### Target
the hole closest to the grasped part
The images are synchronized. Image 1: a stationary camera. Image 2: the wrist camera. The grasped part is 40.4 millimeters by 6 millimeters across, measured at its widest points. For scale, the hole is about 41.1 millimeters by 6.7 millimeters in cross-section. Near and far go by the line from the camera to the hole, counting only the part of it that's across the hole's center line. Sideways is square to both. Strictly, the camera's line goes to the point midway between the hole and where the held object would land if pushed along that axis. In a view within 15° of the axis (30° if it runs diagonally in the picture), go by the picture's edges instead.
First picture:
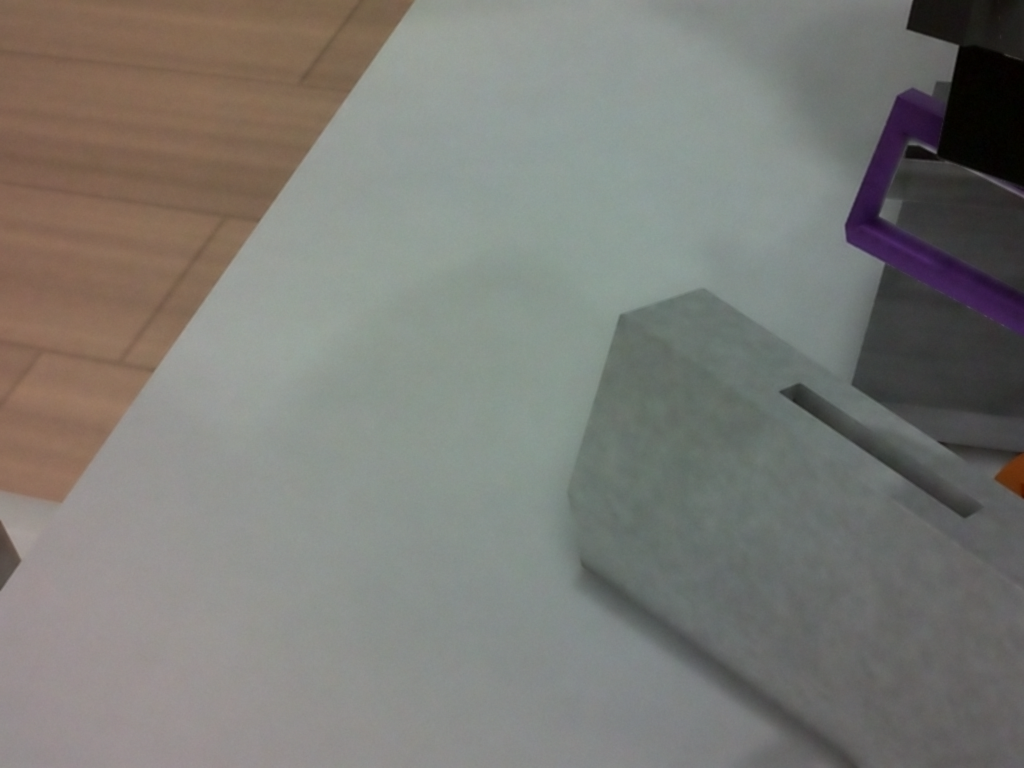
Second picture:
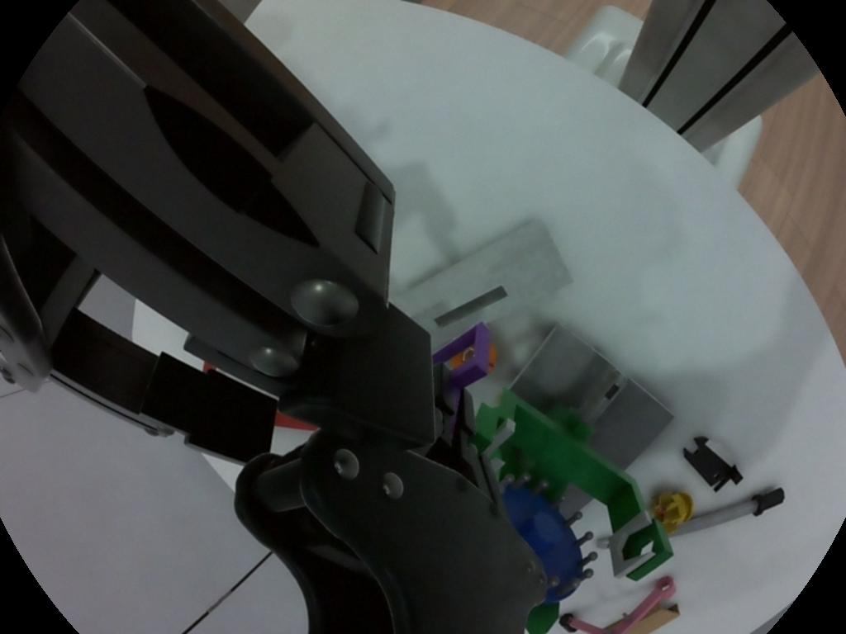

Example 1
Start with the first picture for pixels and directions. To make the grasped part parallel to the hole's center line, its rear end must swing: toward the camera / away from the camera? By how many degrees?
0 degrees

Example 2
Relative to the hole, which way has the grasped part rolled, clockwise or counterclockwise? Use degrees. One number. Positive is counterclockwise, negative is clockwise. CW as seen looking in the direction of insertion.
11

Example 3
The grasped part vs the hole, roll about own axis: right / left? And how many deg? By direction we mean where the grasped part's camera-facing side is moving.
Right, 11 degrees

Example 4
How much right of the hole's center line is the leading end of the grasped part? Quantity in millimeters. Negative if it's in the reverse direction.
1.8

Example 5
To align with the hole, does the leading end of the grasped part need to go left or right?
Left

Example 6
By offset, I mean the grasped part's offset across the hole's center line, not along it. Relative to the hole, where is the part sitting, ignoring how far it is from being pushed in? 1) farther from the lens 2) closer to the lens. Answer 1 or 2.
2

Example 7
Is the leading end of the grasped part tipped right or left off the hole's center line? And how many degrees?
Left, 2 degrees

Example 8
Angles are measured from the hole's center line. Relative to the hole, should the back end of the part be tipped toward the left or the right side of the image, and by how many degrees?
Toward the left side, 2 degrees

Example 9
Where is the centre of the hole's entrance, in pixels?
[878, 448]

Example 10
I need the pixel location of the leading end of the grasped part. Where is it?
[953, 293]

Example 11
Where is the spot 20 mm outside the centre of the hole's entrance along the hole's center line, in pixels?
[917, 352]

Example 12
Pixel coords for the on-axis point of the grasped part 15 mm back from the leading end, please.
[989, 213]

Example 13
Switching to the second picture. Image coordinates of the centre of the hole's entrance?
[469, 308]

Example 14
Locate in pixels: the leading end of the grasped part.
[449, 346]

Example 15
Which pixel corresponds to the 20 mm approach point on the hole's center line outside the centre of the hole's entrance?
[466, 330]

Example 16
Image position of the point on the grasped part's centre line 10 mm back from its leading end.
[446, 362]

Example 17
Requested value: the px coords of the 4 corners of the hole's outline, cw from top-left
[433, 319], [501, 285], [508, 295], [440, 328]

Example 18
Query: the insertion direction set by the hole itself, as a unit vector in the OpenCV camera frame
[0.18, -0.54, 0.82]

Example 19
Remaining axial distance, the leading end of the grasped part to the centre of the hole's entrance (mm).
35.1 mm

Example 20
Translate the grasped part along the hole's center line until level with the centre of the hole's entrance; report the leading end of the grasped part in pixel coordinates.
[457, 304]

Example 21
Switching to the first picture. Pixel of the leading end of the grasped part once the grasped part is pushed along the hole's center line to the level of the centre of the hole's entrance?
[882, 468]

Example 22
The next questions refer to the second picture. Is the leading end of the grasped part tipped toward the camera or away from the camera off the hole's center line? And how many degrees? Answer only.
Toward, 1 degree

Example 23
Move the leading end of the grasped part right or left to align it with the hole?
Right

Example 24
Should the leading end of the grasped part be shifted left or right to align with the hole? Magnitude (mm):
Right, 6.3 mm
